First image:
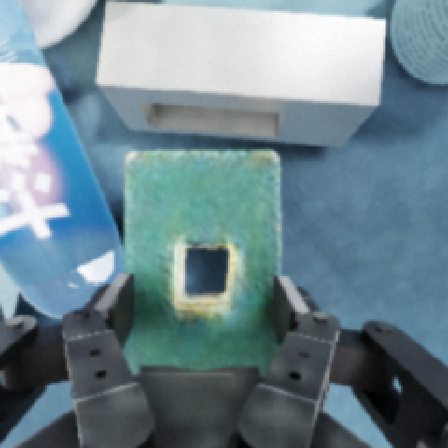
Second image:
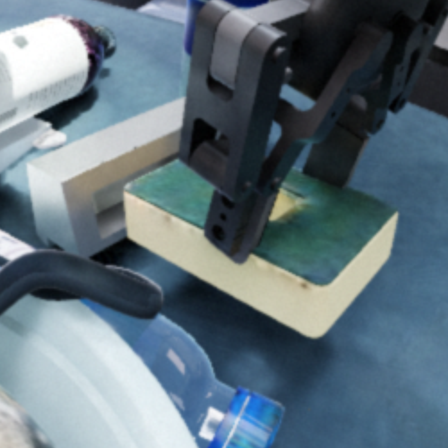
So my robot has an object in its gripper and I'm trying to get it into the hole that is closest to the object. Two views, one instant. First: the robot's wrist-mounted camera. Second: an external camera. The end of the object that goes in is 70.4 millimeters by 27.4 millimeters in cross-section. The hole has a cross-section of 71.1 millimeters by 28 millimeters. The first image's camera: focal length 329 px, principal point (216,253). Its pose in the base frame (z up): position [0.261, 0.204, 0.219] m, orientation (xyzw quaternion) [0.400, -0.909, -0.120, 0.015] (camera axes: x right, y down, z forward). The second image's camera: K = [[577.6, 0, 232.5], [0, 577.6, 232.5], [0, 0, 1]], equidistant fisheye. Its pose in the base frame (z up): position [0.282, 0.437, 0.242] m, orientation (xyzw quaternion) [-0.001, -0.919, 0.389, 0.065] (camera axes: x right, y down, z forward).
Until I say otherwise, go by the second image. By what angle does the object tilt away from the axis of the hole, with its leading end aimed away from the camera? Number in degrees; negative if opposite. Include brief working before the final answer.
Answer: If it were straight, the object would be seen about 44° from end-on
It's seen about 51° from end-on
Its rear end leans 51 - 44 = 7° away from the camera, so its leading end points toward the camera
=> -7
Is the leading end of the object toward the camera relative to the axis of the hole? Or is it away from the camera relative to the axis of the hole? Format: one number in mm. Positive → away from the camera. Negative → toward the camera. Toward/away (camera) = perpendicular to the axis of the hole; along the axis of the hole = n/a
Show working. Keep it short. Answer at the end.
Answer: The second image: leading end at (171,185), hole at (149,190)
The first image: leading end at (204,156), hole at (211,120)
Let g be the gap along the axis, d the offset away from the second image's camera, and s the offset downward in the second image
s ≈ -7.2 mm
In the second image it looks 9.4 mm out along the axis: 0.67 g + 0.74 d + 0.01 s = 9.4
In the first image it looks -1.8 mm across the axis (right is positive): 0.81 d - 0.59 s = -1.8
Solving: g = 22.4 mm, d = -7.5 mm
=> -7.5
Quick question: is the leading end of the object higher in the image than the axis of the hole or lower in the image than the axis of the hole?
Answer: higher
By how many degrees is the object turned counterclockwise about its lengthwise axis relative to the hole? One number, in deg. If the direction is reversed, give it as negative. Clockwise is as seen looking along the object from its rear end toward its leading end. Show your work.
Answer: Across its leading end, its midline runs from (171,160) to (172,208)
Matched to the hole, that would run from (169,161) to (173,207)
So it's rolled about 3° clockwise
=> -3
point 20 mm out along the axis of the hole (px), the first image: (207,158)
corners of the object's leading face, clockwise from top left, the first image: (128,148), (278,149), (267,163), (141,163)
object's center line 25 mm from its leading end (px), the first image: (204,208)
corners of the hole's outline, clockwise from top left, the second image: (90,193), (194,144), (199,187), (101,240)
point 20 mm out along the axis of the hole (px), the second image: (172,200)
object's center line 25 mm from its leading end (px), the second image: (209,201)
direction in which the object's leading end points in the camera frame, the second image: [-0.78, -0.36, 0.52]
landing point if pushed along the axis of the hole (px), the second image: (145,173)
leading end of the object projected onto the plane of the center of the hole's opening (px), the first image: (208,111)
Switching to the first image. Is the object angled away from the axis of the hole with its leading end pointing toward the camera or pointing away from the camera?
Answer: toward
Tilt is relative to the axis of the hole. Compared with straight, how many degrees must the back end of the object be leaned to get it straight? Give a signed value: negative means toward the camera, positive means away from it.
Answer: -4°
